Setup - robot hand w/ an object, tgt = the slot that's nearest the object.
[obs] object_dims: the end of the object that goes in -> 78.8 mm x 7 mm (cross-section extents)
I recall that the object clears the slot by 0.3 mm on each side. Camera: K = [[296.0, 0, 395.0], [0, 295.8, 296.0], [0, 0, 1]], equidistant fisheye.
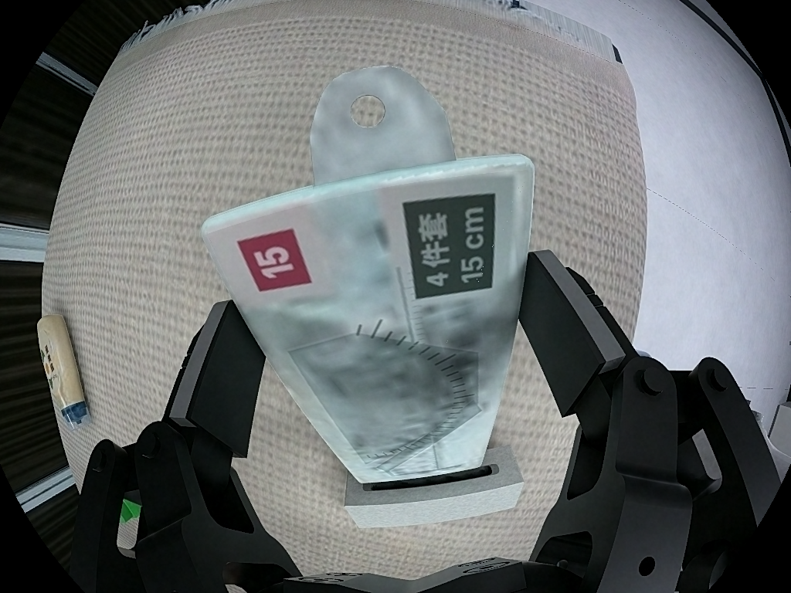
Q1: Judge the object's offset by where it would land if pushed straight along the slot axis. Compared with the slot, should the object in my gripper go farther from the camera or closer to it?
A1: It should go closer to the camera.

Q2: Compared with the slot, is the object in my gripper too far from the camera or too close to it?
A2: It's too far from the camera.

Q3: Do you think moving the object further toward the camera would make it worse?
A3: No

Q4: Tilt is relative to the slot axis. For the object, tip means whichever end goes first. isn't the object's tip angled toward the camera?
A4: no

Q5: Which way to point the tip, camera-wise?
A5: Toward the camera.

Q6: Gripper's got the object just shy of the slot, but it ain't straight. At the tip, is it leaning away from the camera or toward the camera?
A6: Away

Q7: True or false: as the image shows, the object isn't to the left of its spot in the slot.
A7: False
